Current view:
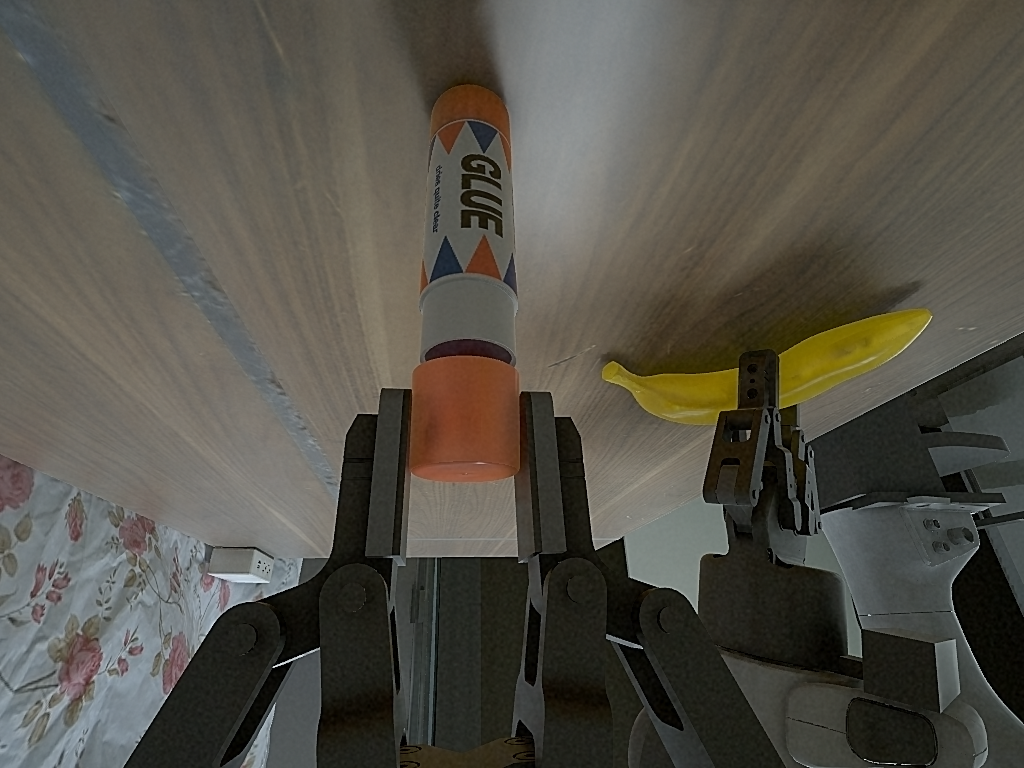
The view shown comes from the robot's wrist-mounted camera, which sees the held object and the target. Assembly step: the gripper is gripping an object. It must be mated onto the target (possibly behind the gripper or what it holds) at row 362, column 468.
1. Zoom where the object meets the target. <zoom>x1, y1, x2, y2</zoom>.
<zoom>390, 310, 610, 530</zoom>
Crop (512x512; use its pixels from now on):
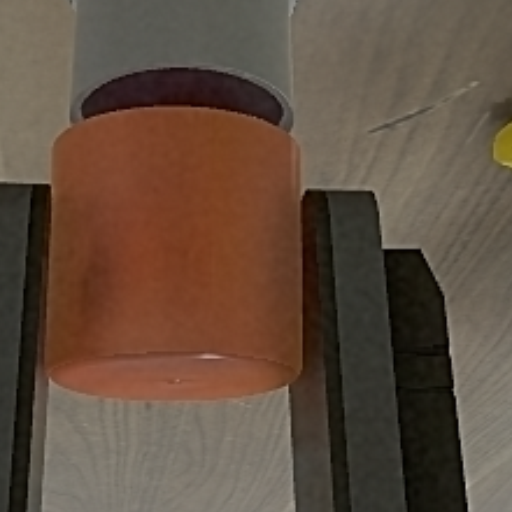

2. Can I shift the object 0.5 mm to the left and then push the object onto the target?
No. That move goes the wrong way. Tilt the object's tail end 6 degrees nearer to the camera, pivoting on its leading end. Shift the object 0.5 mm to the right. Then guide it straight on.

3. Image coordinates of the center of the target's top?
[182, 123]

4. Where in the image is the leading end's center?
[177, 155]

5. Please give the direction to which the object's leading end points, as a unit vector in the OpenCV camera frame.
[-0.02, -0.94, 0.35]

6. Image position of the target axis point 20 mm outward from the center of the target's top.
[180, 292]

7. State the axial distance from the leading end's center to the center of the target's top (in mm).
3.8 mm

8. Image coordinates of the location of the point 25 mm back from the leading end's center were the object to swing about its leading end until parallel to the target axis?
[174, 376]
